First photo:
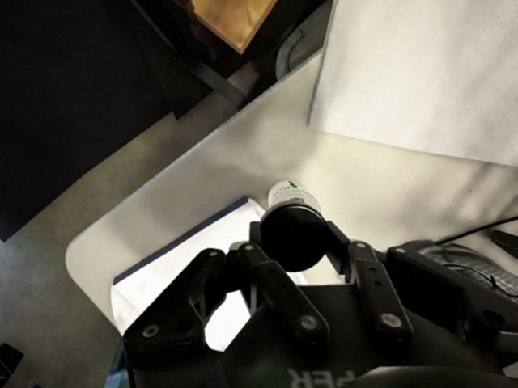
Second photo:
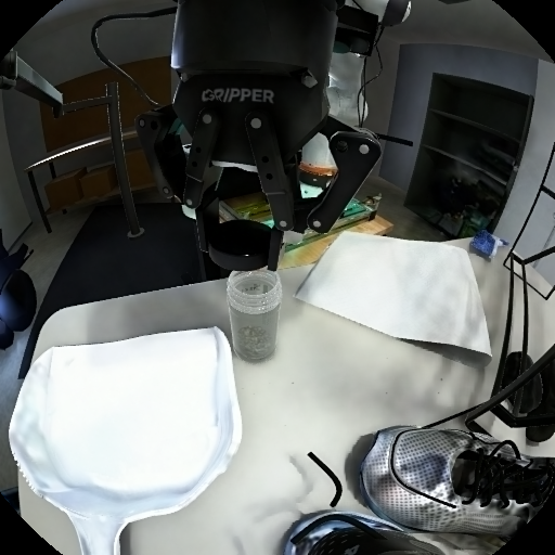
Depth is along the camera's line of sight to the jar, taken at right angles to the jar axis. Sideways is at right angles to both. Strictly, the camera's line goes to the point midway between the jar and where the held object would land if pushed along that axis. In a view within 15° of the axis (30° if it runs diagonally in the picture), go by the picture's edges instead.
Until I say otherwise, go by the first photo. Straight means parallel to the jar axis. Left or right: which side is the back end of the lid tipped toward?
Right

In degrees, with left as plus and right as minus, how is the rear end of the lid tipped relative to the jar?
-2°

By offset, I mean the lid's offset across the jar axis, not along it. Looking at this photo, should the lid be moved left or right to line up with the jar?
It should be moved right.
